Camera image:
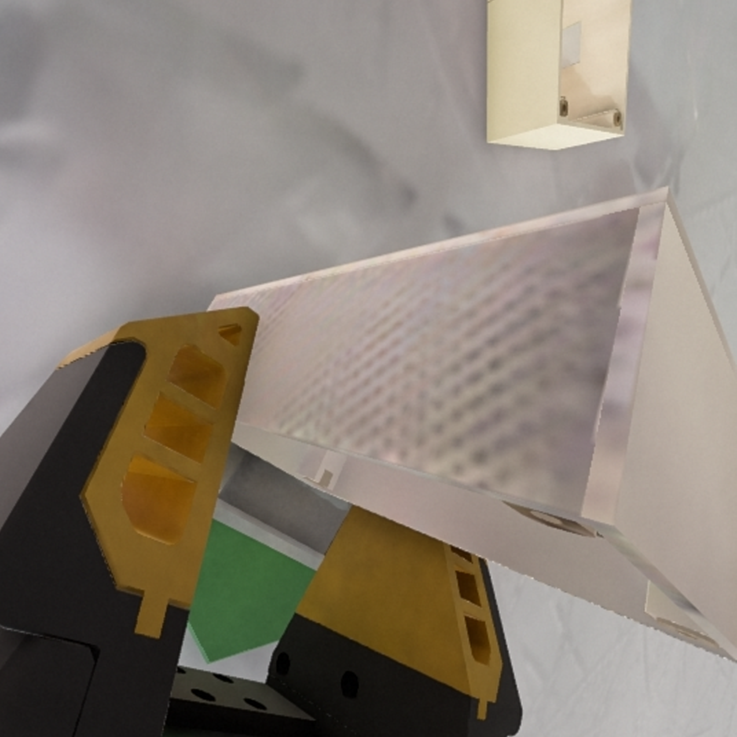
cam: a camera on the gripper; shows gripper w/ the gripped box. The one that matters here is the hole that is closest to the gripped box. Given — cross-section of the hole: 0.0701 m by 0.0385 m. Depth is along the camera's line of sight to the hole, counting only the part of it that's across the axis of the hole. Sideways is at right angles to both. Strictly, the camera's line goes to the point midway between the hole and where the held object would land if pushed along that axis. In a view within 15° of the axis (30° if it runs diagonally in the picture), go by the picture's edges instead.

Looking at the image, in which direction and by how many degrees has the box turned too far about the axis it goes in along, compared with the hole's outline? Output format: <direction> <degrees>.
counterclockwise 3
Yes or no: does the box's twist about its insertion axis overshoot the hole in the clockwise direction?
No
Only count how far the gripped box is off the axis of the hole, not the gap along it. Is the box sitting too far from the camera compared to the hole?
No
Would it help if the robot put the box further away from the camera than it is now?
Yes
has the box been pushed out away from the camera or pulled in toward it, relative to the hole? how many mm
pulled in toward the camera, 42.3 mm
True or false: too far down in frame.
False
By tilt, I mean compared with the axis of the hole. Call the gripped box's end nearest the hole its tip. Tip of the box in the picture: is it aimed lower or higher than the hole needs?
lower
